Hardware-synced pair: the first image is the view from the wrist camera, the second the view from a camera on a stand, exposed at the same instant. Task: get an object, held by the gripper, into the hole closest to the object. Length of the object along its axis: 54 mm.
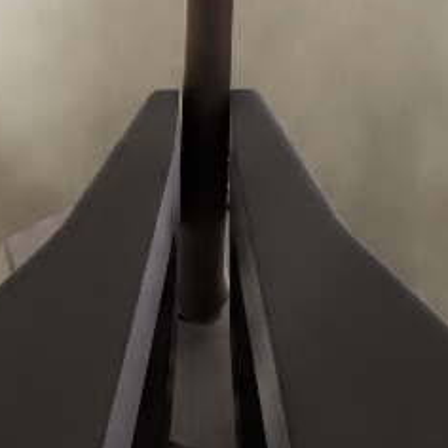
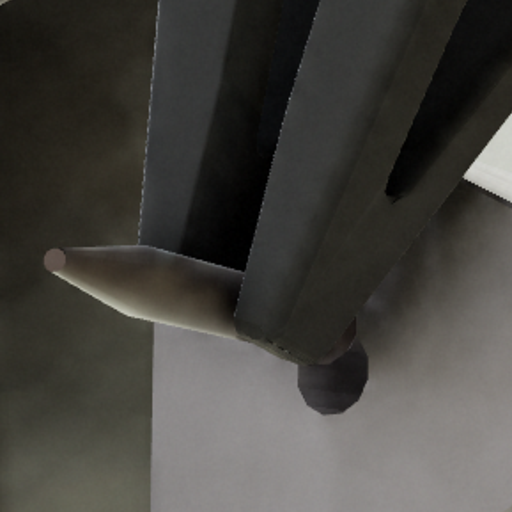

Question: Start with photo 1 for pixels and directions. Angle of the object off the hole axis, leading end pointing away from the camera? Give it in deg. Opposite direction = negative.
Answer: 7

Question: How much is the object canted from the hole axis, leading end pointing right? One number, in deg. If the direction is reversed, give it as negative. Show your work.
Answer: Leading end at (200, 301)
30 mm back along its center line: (207, 83)
If it were straight, that would be at (280, 84)
The difference has a component of 68.0 px left
At about 9.13 px/mm, that's 68.0 / 9.13 = 7.4 mm
Its rear end leans asin(7.4 / 30) = 14° that way, so its leading end points right
Answer: 14

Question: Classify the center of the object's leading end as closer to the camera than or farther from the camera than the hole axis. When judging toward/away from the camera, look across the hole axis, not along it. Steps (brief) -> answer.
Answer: Photo 1: leading end at (200, 301), hole at (193, 300)
Photo 2: leading end at (326, 327), hole at (332, 371)
Let g be the gap along the axis, d the offset away from photo 1's camera, and s the offset to the right in photo 1
s ≈ 0.8 mm
In photo 1 it looks 0.1 mm out along the axis: 0.78 g + 0.63 d = 0.1
In photo 2 it looks -3.9 mm across the axis (down is positive): 0.92 d - 0.4 s = -3.9
Solving: g = 3.3 mm, d = -3.9 mm
Answer: Closer
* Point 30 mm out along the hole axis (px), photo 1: (269, 91)
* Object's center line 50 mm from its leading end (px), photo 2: (81, 265)
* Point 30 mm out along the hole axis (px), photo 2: (114, 337)
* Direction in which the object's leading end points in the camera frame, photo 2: [0.18, 0.19, 0.97]
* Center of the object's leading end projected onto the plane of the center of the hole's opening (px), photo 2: (347, 331)
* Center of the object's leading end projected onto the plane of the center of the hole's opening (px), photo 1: (192, 323)

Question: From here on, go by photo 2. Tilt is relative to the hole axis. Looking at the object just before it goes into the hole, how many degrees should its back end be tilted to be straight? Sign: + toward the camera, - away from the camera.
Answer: -16°

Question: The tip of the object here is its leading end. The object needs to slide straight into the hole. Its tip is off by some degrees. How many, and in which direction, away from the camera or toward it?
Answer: 16 degrees, away from the camera.
